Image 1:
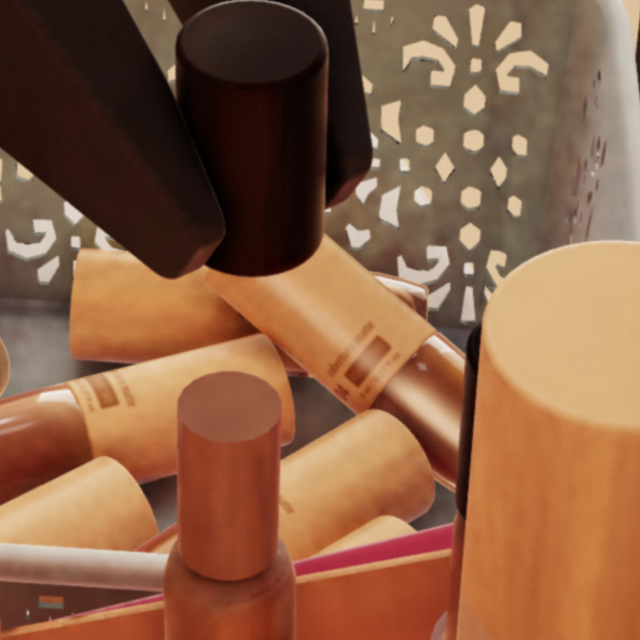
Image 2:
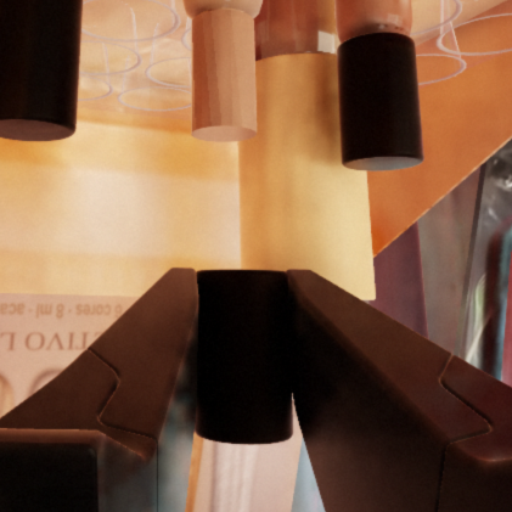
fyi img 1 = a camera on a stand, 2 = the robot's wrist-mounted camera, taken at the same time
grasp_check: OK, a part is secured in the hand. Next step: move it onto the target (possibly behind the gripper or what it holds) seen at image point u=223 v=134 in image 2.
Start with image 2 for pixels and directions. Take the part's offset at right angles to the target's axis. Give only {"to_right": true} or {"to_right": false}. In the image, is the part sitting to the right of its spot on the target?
{"to_right": true}
